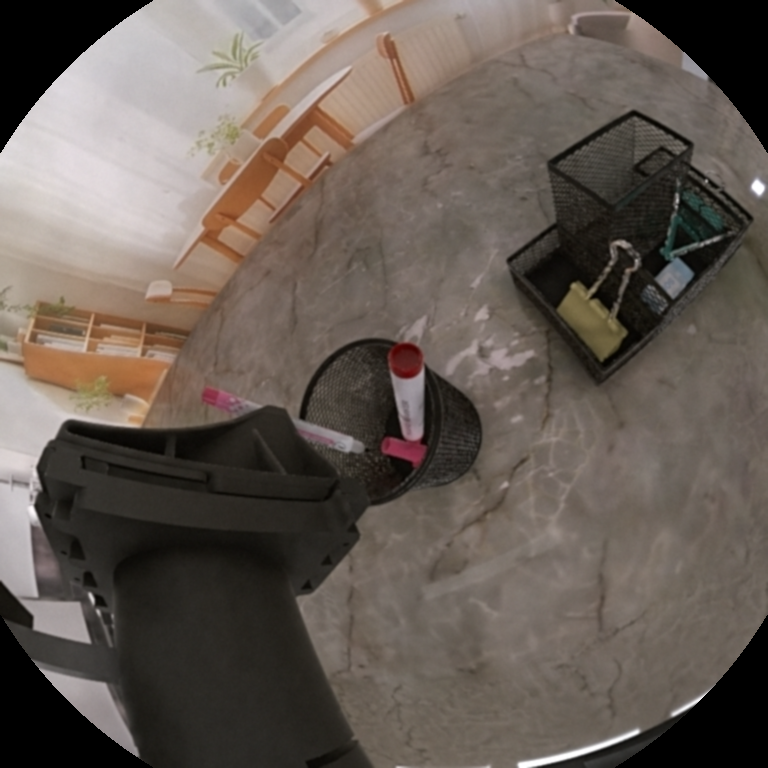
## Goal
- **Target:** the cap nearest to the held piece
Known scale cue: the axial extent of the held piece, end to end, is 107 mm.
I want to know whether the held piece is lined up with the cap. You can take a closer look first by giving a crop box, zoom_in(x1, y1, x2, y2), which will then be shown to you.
zoom_in(310, 410, 410, 510)
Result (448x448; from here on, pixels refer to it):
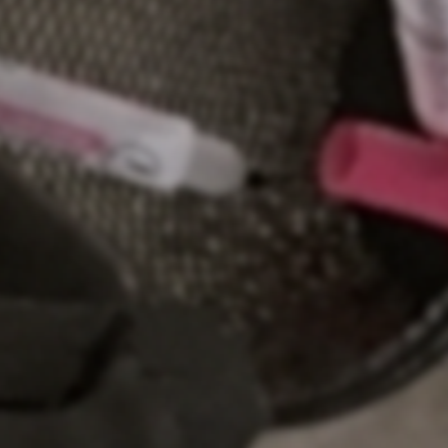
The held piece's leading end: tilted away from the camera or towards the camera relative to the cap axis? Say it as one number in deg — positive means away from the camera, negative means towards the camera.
-2
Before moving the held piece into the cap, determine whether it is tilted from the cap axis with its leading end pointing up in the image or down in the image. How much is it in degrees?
1 degree down
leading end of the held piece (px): x=272, y=183
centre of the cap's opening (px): x=340, y=155
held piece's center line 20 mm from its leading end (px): x=145, y=145
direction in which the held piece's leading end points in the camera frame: [0.84, 0.35, 0.41]
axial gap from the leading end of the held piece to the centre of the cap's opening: 9 mm
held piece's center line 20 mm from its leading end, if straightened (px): x=146, y=148
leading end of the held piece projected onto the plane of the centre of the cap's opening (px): x=327, y=198
